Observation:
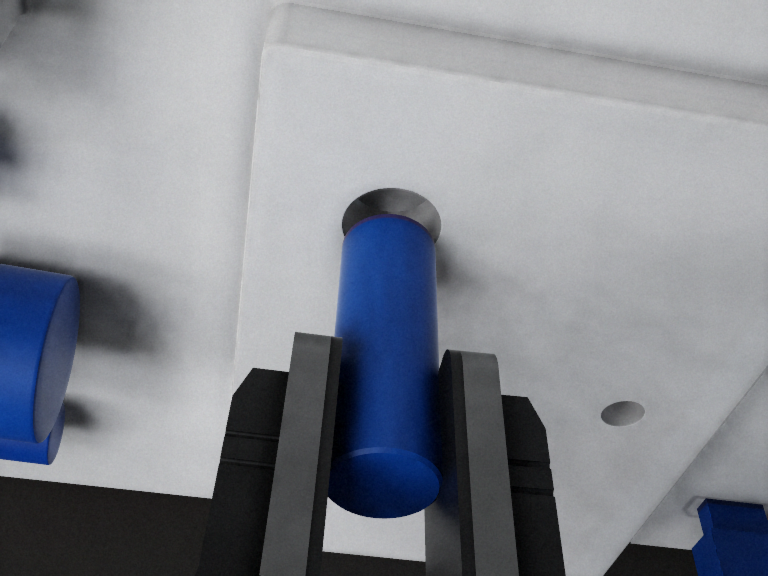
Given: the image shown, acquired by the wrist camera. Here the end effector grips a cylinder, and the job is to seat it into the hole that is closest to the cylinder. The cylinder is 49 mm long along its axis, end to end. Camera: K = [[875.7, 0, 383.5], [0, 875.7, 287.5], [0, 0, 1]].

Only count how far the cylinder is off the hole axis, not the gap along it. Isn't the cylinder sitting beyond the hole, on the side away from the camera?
Yes
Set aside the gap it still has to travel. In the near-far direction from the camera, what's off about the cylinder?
It's too far from the camera.
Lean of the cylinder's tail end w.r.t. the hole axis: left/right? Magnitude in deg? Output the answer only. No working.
0°
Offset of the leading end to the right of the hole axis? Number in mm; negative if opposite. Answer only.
-0.4
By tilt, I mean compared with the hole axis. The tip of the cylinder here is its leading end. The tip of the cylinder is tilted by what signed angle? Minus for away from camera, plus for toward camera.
-3°
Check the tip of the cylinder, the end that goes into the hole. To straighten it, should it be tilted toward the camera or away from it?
Toward the camera
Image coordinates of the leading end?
(388, 248)
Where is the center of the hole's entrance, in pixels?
(391, 226)
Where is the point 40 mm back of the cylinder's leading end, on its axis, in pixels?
(383, 433)
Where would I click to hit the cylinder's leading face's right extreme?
(435, 249)
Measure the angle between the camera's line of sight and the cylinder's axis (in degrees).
41°
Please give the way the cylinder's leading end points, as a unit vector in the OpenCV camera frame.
[0.02, -0.68, 0.73]
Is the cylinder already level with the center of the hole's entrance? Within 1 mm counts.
Yes
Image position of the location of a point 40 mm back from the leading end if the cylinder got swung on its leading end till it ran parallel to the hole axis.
(384, 441)
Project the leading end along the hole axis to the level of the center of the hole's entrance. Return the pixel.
(388, 245)
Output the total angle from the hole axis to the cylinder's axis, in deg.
3°
